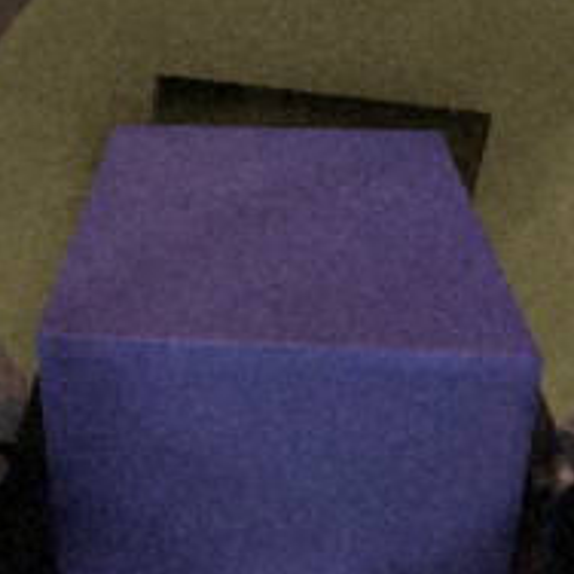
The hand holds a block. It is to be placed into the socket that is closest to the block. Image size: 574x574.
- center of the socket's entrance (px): (298, 239)
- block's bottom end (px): (271, 265)
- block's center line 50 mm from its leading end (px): (275, 470)
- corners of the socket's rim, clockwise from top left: (154, 73), (493, 113), (426, 387), (131, 346)
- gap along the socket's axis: 9 mm
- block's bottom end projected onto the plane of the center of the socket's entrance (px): (271, 240)
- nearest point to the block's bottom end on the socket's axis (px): (300, 264)

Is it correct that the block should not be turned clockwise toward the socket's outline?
No

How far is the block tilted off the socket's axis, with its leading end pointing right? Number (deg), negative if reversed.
+0.2

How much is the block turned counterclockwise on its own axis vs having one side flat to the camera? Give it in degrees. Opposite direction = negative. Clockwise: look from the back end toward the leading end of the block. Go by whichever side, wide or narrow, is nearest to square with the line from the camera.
-1.7
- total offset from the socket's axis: 6 mm
